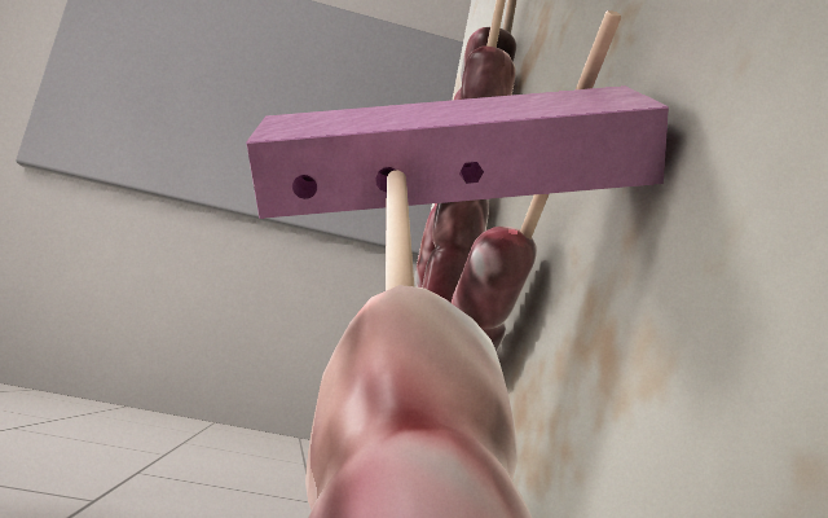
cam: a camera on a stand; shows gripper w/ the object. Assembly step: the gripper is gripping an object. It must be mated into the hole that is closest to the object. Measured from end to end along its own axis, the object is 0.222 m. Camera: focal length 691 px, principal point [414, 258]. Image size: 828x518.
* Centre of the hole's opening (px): [388, 179]
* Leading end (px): [396, 179]
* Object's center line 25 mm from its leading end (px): [398, 217]
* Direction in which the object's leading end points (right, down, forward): [-0.04, -0.38, 0.92]
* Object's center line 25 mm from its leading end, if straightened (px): [400, 218]
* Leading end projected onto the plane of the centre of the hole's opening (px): [396, 177]
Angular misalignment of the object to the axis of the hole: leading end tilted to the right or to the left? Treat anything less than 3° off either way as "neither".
neither
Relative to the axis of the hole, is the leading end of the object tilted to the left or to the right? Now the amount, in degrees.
1° right
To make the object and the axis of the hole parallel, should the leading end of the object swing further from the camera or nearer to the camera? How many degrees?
1° nearer
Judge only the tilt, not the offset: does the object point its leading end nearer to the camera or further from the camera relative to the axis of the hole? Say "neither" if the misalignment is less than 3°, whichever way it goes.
neither
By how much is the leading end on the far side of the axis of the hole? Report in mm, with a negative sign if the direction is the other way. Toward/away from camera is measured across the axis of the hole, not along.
-0.4
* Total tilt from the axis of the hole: 1°
